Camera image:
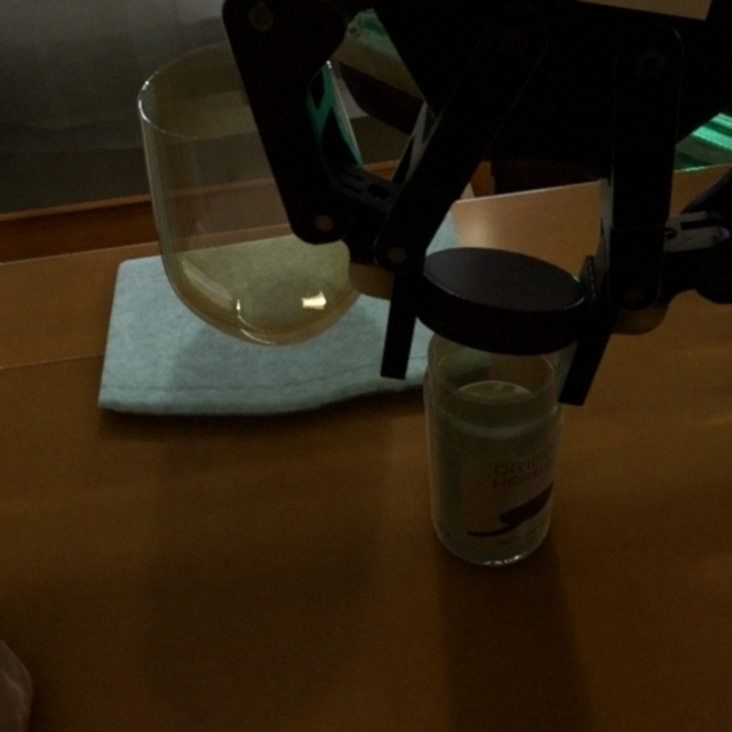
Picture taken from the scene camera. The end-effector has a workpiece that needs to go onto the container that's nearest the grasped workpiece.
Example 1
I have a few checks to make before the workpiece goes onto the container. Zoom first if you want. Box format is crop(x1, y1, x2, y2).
crop(360, 200, 630, 470)
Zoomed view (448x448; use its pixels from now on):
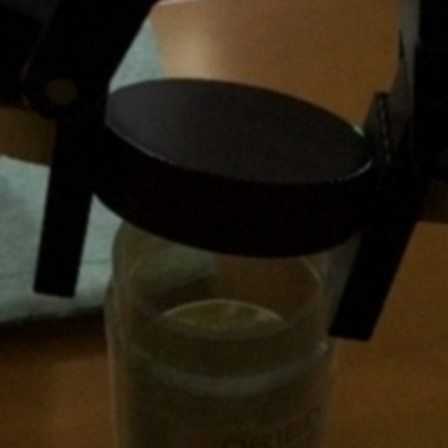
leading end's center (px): (221, 195)
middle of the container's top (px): (224, 252)
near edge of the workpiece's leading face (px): (228, 256)
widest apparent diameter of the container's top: 228 px
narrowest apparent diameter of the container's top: 162 px
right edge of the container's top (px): (341, 256)
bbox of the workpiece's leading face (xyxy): [88, 140, 358, 259]
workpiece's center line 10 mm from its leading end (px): (233, 138)
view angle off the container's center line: 43.3 degrees
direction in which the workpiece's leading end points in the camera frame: [-0.11, 0.87, 0.47]
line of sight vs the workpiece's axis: 66.6 degrees
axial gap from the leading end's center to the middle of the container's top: 13.6 mm
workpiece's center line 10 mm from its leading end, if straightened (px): (223, 149)

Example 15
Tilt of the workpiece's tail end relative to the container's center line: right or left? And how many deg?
right, 9.1 degrees

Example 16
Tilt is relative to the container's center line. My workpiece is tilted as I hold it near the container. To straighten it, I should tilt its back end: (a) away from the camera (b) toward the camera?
b

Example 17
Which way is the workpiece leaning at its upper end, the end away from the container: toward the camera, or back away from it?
Back away from it
